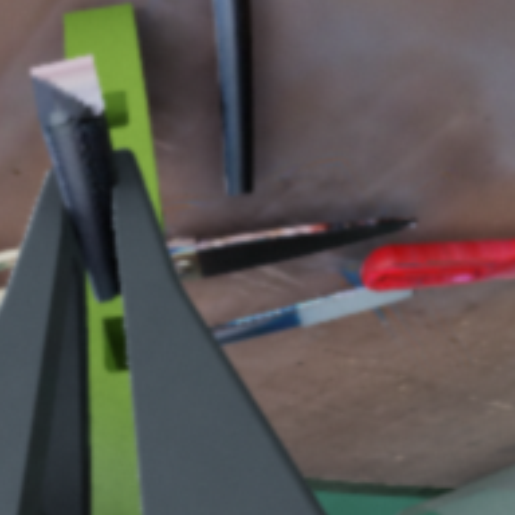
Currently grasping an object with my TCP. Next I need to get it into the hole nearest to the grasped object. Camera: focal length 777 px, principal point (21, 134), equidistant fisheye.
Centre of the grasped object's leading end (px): (113, 274)
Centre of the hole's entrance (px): (127, 342)
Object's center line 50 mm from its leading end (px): (73, 115)
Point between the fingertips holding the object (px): (94, 174)
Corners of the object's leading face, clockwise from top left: (86, 254), (130, 245), (141, 294), (95, 304)
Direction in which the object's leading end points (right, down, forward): [0.21, 0.62, 0.76]
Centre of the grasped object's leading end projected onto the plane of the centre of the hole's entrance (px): (130, 342)
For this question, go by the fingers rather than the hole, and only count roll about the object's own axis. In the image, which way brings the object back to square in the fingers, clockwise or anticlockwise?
clockwise
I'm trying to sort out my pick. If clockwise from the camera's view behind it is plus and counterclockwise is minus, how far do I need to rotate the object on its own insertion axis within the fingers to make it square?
7°
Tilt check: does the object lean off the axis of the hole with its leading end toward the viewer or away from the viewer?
Away
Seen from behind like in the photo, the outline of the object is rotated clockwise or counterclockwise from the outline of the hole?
counterclockwise
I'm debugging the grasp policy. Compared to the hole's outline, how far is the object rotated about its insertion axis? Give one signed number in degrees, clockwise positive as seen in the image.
-6°
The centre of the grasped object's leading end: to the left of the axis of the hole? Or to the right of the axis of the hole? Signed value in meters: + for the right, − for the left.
0.001
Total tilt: 2°
